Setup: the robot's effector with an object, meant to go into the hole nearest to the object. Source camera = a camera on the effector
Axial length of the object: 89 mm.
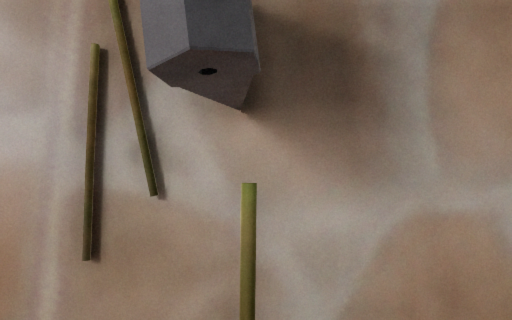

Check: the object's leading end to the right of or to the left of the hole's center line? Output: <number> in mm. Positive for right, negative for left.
6.8
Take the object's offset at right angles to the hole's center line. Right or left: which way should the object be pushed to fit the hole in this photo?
It should be pushed to the left.
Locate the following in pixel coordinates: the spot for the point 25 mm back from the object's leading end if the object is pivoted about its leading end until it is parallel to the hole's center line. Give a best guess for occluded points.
[262, 286]
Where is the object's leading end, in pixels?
[248, 182]
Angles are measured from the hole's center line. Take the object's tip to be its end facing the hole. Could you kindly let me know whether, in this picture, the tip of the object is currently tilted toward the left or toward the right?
The tip is tilted toward the right.
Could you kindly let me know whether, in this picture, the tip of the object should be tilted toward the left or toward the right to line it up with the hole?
The tip should be tilted toward the left.
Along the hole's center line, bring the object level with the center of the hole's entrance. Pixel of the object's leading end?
[233, 61]
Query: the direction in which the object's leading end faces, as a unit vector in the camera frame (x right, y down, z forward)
[0.01, -1.00, 0.08]
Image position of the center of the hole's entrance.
[208, 71]
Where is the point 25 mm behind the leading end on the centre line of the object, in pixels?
[247, 287]
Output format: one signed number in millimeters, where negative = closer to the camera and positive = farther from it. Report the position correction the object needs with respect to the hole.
5.0
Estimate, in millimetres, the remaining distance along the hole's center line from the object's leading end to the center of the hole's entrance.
30.5 mm
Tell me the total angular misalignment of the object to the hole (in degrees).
8°
